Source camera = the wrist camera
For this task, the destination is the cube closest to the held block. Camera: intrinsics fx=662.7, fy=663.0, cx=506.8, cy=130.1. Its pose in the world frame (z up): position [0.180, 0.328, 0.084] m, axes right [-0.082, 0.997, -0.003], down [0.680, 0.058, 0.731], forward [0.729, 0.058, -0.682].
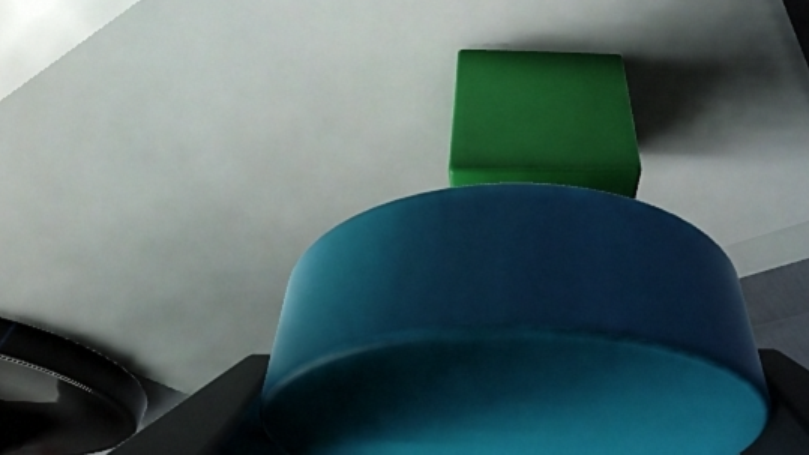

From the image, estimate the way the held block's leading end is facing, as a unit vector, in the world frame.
[-0.02, -0.01, -1.00]
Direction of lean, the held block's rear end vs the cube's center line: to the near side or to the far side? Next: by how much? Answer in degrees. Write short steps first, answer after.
If it were straight, the held block would be seen about 62° from end-on
It's seen about 64° from end-on
Its rear end leans 64 - 62 = 2° to the far side, so its leading end points to the near side
Answer: Far side, 2 deg
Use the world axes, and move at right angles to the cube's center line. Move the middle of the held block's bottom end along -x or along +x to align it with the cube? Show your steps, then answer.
Move right ≈ 4.0 mm, along [-0.12, 0.99, 0.00]
Move to the far side ≈ 11.4 mm, along [0.99, 0.12, 0.00]
x: 4.0 × -0.12 + 11.4 × 0.99 = 10.8 mm
Answer: +x
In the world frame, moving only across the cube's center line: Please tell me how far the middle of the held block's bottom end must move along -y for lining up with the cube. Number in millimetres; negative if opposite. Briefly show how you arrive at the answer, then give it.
Move right ≈ 4.0 mm, along [-0.12, 0.99, 0.00]
Move to the far side ≈ 11.4 mm, along [0.99, 0.12, 0.00]
y: 4.0 × 0.99 + 11.4 × 0.12 = 5.3 mm
Answer: -5.3
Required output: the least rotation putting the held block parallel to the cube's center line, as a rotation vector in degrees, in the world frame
[0, -1, 0]
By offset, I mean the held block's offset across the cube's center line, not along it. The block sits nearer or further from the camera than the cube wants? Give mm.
Nearer, 11.4 mm.
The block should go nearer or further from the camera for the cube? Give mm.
Further, 11.4 mm.
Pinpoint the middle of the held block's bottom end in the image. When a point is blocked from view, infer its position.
(513, 311)
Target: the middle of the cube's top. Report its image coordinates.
(541, 227)
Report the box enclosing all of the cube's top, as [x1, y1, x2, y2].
[445, 169, 645, 274]
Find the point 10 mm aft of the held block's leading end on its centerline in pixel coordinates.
(514, 397)
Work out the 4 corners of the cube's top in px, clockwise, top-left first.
(445, 169), (645, 169), (620, 274), (457, 274)
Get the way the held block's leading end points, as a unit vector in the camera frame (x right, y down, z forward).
[0.00, -0.75, 0.67]
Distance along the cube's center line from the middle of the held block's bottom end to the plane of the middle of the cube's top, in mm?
19.9 mm
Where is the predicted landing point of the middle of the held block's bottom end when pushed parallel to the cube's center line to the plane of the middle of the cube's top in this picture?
(513, 180)
